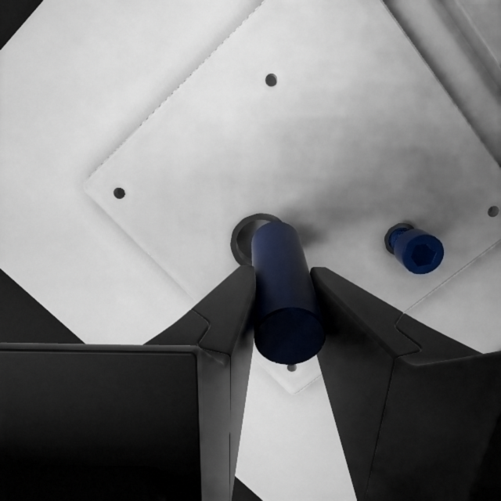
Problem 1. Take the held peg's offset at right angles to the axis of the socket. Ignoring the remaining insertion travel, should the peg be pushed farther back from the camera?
Yes.

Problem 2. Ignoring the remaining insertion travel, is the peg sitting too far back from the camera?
No.

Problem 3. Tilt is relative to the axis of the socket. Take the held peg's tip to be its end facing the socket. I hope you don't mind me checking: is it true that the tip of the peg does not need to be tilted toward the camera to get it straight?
Yes

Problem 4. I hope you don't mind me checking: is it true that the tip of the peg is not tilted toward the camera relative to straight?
No

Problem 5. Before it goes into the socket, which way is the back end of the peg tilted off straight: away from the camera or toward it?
The back end is tilted 10° away from the camera.

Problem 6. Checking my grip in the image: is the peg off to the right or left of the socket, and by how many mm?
Right, 5 mm

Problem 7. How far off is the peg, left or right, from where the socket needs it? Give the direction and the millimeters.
5 mm right

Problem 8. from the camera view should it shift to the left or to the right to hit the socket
to the left
